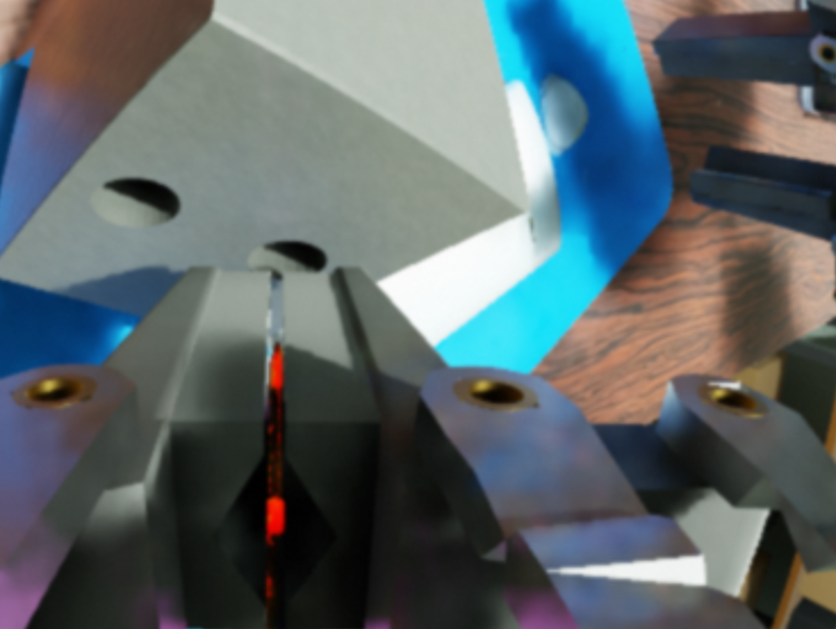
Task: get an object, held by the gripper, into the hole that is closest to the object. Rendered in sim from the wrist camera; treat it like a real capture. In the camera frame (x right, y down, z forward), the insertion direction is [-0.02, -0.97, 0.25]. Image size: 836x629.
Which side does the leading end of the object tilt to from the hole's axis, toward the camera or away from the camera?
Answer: away
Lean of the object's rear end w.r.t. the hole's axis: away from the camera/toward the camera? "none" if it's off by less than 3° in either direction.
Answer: toward
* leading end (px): [277, 343]
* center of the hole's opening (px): [287, 261]
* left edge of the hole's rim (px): [247, 261]
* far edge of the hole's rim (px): [287, 279]
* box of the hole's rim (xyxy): [247, 240, 327, 279]
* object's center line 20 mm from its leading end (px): [277, 451]
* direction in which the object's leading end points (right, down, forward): [-0.02, -0.85, 0.53]
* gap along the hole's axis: 14.6 mm
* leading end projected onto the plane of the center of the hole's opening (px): [277, 263]
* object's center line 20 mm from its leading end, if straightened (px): [278, 467]
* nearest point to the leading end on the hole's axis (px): [288, 342]
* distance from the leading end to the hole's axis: 1.8 mm
